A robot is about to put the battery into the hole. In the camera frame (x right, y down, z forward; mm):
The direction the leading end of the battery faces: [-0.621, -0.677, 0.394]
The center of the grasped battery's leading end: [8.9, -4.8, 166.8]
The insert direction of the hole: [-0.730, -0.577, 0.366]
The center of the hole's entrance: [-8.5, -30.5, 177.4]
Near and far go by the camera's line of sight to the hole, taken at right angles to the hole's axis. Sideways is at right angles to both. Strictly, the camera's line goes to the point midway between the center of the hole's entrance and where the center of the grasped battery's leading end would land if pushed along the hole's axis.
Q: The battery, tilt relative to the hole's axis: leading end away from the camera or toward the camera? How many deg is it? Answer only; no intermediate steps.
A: away, 3 degrees
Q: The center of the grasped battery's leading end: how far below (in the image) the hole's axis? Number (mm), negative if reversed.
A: 9.5
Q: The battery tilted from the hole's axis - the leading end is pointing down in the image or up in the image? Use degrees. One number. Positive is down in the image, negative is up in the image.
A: -8
